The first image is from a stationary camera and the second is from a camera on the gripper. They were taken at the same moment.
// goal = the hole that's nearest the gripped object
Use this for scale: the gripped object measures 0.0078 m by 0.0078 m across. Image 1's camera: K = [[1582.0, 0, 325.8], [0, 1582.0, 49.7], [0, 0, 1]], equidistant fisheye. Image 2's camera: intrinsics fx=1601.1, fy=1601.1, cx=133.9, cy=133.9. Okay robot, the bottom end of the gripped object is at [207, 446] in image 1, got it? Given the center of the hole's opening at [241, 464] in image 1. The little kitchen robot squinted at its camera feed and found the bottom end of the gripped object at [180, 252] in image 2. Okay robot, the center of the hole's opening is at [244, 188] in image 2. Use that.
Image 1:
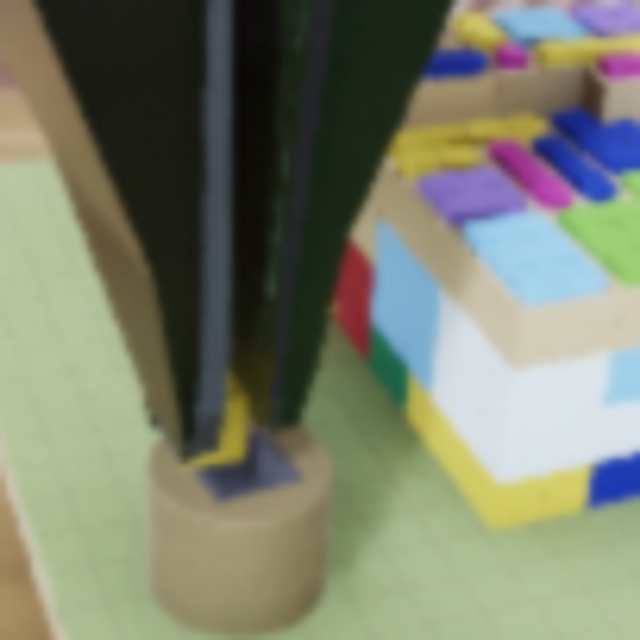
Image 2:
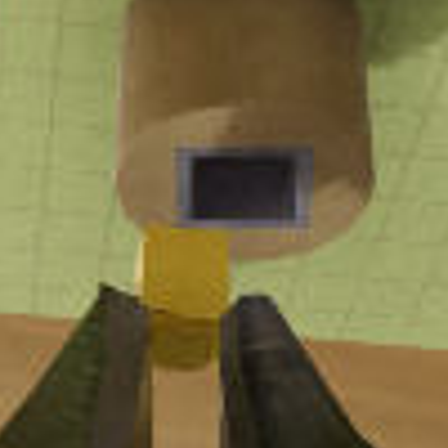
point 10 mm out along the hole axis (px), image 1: [243, 403]
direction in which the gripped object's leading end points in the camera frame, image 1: [-0.06, 0.93, 0.35]
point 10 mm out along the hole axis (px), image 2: [245, 275]
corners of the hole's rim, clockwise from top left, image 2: [189, 154], [300, 155], [295, 221], [190, 220]
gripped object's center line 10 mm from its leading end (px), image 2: [179, 342]
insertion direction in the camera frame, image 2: [0.03, -0.77, 0.63]
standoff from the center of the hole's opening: 6.1 mm
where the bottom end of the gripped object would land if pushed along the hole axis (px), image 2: [181, 201]
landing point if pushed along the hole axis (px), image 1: [206, 483]
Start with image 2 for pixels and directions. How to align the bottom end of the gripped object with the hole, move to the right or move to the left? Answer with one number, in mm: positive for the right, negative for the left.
+6.0
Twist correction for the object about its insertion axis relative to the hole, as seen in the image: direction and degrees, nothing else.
counterclockwise 8.6°
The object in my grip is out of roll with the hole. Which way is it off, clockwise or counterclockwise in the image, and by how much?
Clockwise, by 8.6°.
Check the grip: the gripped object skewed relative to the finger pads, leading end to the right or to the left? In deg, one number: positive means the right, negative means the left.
+0.1
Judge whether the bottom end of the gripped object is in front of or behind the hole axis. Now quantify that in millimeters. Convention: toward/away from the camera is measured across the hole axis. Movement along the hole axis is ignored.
behind, 2.0 mm
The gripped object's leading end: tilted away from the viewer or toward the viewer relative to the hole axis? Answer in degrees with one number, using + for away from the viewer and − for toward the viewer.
+1.1
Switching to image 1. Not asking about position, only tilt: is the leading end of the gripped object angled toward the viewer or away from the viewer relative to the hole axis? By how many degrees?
toward, 1.2°
